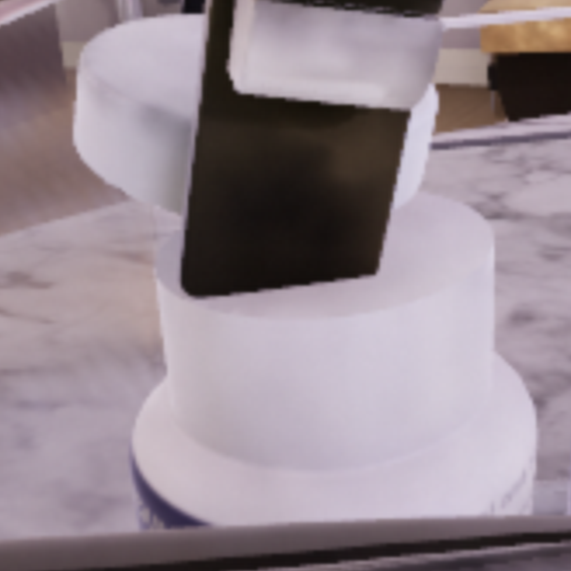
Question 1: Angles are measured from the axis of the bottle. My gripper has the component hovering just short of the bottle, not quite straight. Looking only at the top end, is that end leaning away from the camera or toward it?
Toward the camera.
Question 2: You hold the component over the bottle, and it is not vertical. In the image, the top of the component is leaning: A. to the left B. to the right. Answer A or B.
B
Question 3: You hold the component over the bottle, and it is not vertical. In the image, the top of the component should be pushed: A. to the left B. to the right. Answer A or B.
A
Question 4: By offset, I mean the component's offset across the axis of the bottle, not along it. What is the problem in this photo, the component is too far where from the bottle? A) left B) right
A
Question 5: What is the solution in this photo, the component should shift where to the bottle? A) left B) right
B
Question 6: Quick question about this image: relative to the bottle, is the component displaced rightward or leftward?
It's displaced leftward.
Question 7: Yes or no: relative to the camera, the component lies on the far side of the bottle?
Yes
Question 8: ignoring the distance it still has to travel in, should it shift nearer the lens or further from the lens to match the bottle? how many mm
nearer the lens, 16.1 mm
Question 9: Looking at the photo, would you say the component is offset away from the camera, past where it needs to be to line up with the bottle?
Yes
